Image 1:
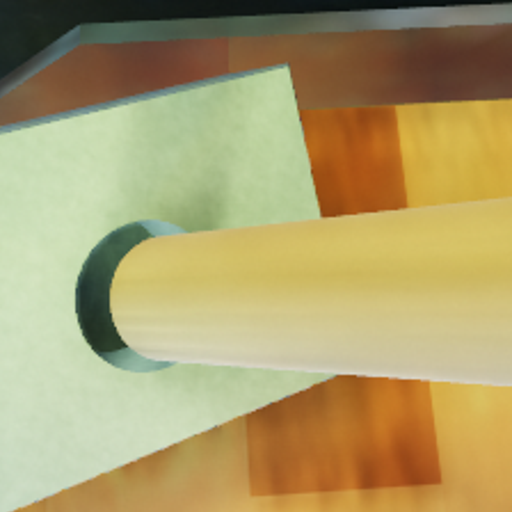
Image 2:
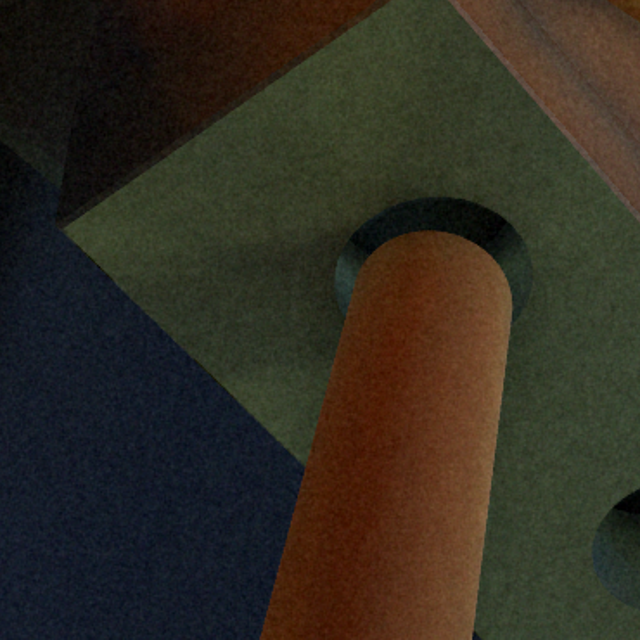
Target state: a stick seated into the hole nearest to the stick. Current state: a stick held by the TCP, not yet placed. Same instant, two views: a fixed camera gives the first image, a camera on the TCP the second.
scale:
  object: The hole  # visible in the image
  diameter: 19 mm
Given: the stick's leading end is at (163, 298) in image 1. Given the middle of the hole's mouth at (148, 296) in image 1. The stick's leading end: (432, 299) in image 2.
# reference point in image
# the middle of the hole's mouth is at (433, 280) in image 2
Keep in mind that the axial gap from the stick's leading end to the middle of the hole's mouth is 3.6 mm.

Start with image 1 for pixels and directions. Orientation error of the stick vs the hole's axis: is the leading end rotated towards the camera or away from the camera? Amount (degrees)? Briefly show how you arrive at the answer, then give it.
If it were straight, the stick would be seen about 24° from end-on
It's seen about 32° from end-on
Its tail end leans 32 - 24 = 8° away from the camera, so its leading end points towards the camera
Answer: towards, 8 deg
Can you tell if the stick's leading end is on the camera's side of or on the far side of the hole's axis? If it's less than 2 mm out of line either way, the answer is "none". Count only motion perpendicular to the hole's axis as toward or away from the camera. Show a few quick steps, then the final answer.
Image 1: leading end at (163, 298), hole at (148, 296)
Image 2: leading end at (432, 299), hole at (433, 280)
Let g be the gap along the axis, d the offset away from image 1's camera, and s the offset downward in image 1
s ≈ -0.3 mm
In image 1 it looks 1.7 mm out along the axis: 0.39 g + 0.92 d = 1.7
In image 2 it looks 1.8 mm out along the axis: 0.59 g - 0.81 d + 0.02 s = 1.8
Solving: g = 3.5 mm, d = 0.3 mm
Answer: none
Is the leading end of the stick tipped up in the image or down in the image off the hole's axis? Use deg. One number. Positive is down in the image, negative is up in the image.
+9
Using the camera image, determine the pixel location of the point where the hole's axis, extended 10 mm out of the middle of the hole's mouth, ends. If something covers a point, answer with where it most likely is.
(181, 306)
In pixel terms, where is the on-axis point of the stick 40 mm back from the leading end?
(399, 298)
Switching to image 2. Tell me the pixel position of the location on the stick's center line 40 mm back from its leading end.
(386, 563)
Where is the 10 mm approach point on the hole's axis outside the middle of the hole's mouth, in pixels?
(441, 344)
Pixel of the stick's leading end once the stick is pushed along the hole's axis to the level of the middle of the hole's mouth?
(430, 277)
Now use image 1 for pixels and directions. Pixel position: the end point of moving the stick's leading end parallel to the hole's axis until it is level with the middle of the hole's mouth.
(151, 294)
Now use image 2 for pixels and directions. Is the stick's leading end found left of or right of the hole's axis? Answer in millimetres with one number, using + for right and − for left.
-0.3
